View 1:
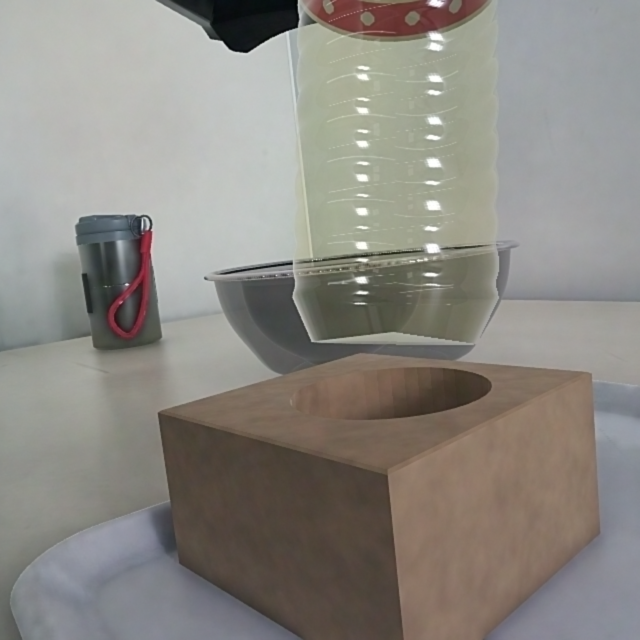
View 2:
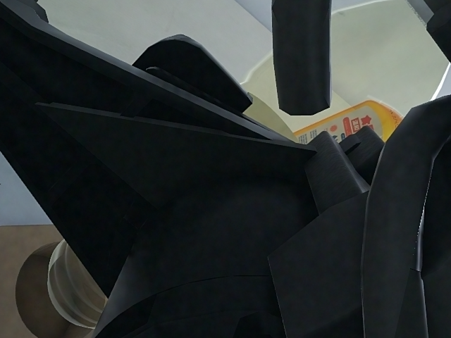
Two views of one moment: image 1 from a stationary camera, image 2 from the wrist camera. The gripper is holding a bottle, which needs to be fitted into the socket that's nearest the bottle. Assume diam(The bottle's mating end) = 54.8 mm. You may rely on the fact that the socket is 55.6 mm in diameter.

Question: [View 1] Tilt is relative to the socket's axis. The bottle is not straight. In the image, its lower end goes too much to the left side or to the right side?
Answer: left
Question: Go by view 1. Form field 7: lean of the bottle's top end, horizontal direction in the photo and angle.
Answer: Right, 6°
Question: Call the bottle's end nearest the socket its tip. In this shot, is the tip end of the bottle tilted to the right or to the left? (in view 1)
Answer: It's tilted to the left.
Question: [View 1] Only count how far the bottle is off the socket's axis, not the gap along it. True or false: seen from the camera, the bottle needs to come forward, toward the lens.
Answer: False
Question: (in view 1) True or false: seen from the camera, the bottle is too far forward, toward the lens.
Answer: True
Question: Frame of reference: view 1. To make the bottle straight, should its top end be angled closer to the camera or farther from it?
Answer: It should be angled closer to the camera.
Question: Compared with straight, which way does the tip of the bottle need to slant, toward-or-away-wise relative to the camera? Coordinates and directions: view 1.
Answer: Away from the camera
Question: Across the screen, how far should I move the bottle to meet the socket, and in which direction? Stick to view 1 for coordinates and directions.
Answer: 2.3 mm to the left
